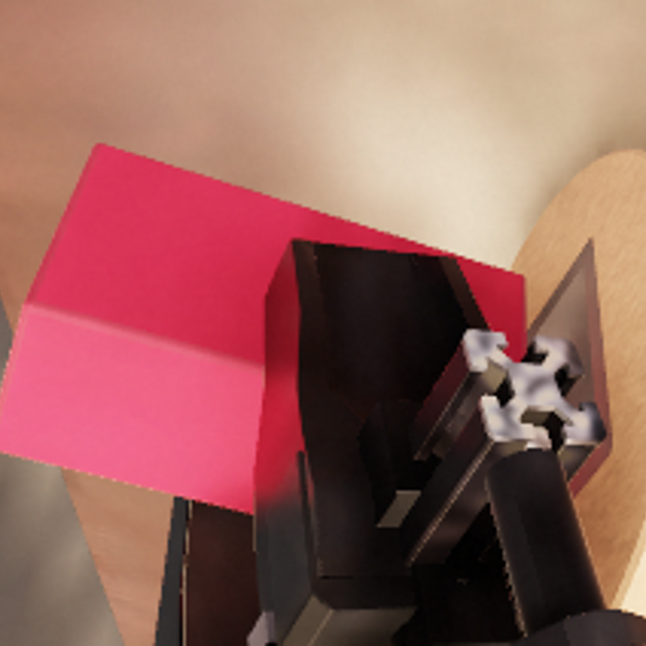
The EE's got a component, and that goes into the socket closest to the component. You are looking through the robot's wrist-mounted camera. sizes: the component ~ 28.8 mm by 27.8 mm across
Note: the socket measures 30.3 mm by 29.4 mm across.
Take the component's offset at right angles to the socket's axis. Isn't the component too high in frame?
No

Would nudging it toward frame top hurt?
No

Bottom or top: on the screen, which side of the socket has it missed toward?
bottom

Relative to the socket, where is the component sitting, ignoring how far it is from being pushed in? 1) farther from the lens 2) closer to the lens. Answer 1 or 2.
1
